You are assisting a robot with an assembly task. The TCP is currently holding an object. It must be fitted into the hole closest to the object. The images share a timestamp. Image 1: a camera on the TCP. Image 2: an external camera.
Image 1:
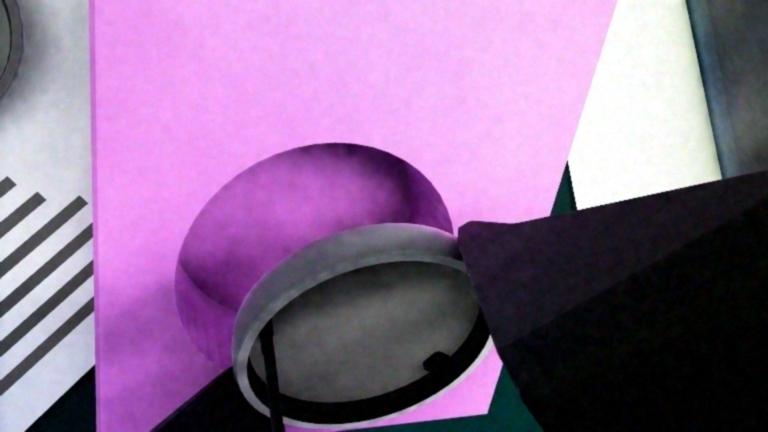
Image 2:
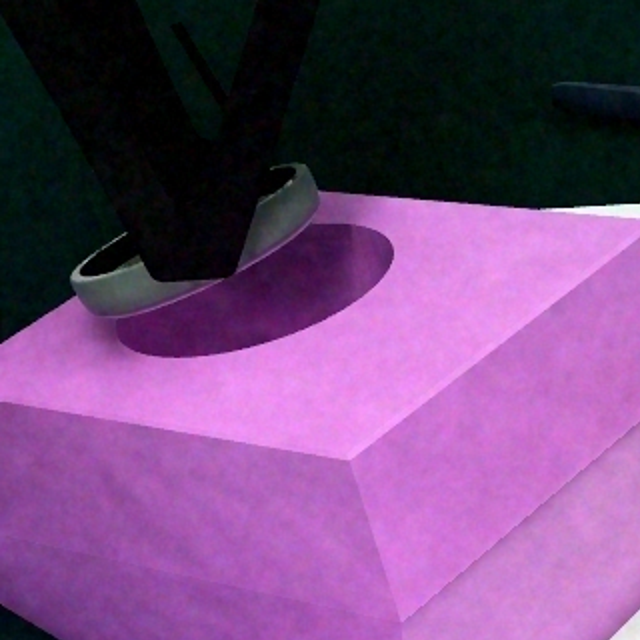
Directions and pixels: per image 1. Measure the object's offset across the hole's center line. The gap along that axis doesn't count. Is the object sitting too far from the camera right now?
Yes

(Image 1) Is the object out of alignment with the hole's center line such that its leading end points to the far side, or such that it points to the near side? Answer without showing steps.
Near side

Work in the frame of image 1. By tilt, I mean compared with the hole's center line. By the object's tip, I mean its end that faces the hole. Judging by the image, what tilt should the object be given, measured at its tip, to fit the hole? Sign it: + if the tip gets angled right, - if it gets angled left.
-7°

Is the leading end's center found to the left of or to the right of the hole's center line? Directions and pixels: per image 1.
Right

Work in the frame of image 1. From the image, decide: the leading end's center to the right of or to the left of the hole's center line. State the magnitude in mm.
Right, 3.6 mm
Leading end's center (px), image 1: (362, 312)
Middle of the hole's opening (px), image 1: (324, 277)
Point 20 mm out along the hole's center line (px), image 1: (353, 341)
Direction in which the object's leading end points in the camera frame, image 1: [-0.26, -0.64, 0.72]
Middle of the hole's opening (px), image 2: (254, 287)
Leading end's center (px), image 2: (209, 264)
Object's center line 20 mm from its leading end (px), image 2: (160, 167)
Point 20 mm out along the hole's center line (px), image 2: (223, 191)
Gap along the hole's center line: 7.7 mm
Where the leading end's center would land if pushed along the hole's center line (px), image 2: (222, 300)
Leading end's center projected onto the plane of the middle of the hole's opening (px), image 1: (351, 290)

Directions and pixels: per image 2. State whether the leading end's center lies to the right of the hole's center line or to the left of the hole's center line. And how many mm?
Left, 6.5 mm

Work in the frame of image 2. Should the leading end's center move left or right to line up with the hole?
Right
